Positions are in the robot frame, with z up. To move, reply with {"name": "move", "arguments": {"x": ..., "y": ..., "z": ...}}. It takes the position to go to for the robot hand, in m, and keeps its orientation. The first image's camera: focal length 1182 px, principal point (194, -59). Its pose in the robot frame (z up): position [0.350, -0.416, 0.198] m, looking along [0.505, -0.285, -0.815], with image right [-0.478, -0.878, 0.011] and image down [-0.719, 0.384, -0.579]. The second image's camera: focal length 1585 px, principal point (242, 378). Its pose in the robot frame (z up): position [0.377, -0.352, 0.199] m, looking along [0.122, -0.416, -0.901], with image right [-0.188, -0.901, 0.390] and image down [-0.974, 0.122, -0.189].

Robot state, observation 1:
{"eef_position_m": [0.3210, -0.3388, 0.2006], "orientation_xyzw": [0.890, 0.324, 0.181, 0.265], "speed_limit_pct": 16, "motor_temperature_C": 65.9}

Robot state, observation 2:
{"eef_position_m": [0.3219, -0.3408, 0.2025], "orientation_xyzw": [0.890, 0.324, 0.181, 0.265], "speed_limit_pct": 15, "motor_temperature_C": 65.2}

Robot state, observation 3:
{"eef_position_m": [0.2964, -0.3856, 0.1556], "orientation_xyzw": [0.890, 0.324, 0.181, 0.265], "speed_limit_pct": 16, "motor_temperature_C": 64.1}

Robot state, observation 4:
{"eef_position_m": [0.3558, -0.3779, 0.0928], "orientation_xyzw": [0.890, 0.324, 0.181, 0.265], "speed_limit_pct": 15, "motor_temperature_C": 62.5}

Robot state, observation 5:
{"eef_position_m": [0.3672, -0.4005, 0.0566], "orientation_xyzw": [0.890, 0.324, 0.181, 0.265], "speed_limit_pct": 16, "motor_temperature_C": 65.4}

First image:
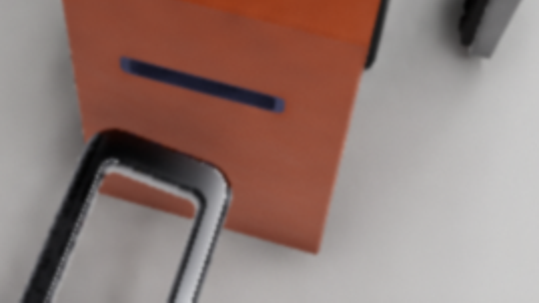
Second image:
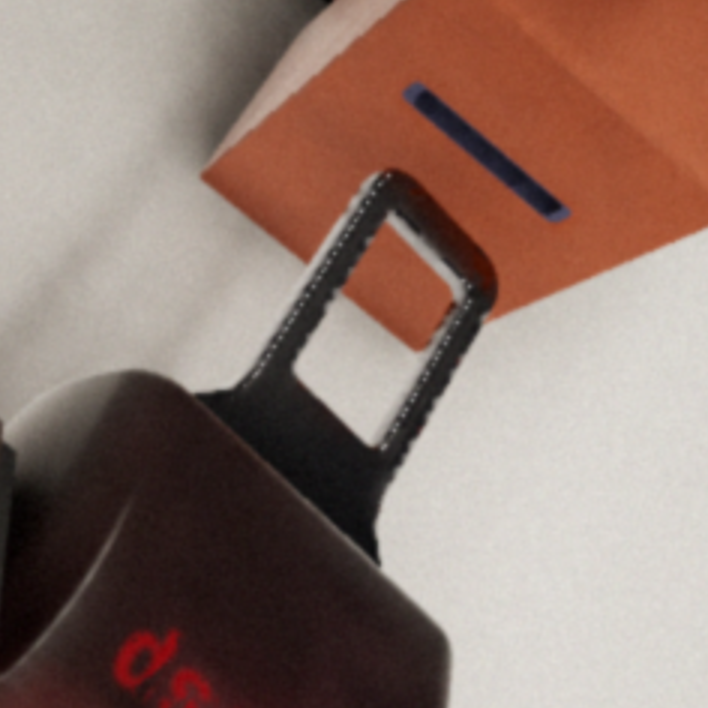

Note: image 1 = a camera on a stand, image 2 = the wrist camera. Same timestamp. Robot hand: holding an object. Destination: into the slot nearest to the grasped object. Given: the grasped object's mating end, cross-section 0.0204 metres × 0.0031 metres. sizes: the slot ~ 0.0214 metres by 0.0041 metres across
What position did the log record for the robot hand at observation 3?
[0.2964, -0.3856, 0.1556]
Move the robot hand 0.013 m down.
{"name": "move", "arguments": {"x": 0.3672, "y": -0.4005, "z": 0.0436}}
